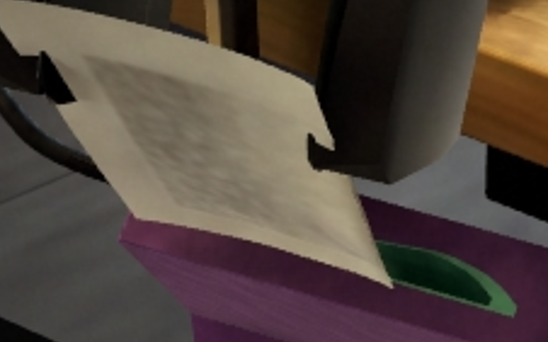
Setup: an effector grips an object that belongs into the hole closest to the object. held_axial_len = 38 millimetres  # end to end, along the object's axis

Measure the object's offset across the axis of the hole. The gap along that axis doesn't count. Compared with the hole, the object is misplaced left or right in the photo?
Left
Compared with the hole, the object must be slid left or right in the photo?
Right
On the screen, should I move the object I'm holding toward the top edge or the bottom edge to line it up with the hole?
top
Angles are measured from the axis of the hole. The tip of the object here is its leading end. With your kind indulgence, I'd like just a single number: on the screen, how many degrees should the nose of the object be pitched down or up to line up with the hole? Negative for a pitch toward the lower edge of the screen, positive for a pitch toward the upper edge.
+5°
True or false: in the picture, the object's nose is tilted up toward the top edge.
False
